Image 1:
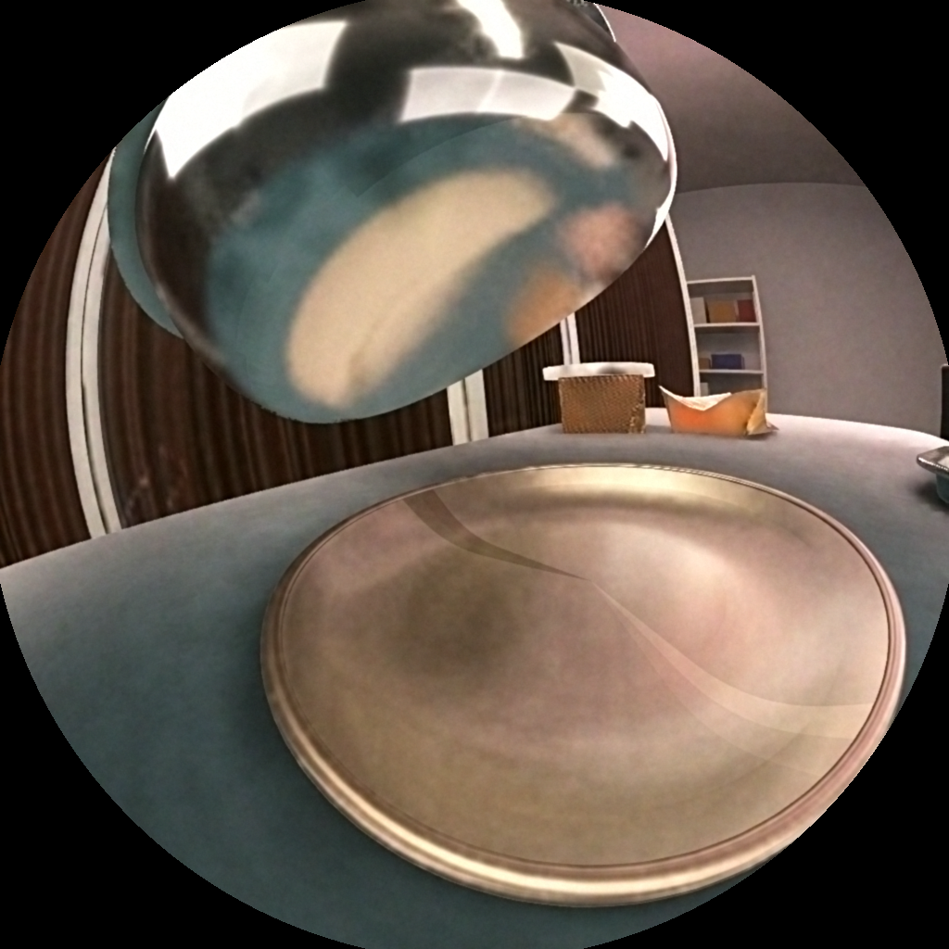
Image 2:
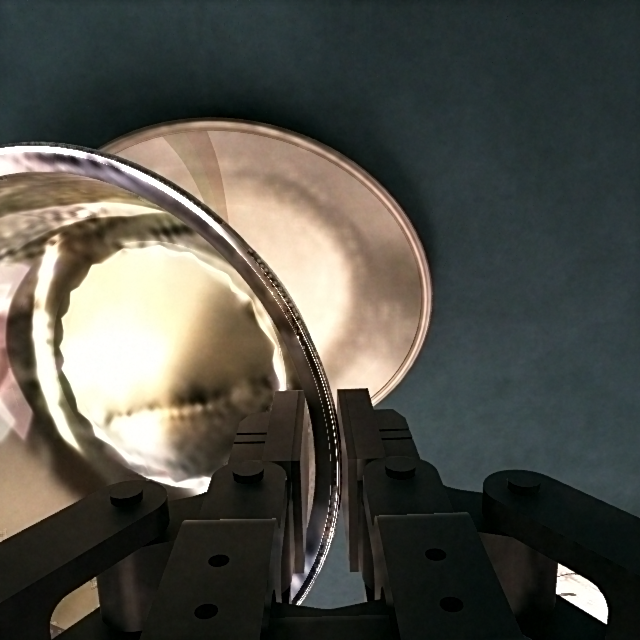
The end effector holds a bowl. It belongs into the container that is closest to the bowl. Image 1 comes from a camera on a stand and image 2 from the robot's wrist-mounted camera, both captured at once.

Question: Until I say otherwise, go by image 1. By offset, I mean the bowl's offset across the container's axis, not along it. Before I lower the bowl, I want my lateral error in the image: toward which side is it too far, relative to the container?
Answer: The left.
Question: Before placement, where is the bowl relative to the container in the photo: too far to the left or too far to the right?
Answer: It's too far to the left.
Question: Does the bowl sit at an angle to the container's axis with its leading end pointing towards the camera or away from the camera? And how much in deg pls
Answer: towards, 1 degree
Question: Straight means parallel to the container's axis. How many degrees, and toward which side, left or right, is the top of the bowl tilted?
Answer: 26 degrees, left
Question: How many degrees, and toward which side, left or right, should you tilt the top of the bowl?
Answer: 26 degrees, right
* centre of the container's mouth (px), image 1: [593, 527]
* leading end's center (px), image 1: [501, 325]
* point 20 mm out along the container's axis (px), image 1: [593, 437]
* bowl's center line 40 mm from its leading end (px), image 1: [410, 200]
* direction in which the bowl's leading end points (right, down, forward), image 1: [0.51, 0.85, 0.09]
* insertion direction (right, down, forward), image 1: [0.09, 0.97, 0.23]
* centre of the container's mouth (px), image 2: [232, 309]
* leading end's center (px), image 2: [166, 368]
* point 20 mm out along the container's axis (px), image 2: [224, 347]
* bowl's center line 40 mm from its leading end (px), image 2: [79, 426]
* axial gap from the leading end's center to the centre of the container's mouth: 44.0 mm
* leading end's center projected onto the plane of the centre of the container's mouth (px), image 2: [193, 279]
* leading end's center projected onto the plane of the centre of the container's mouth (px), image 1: [516, 531]
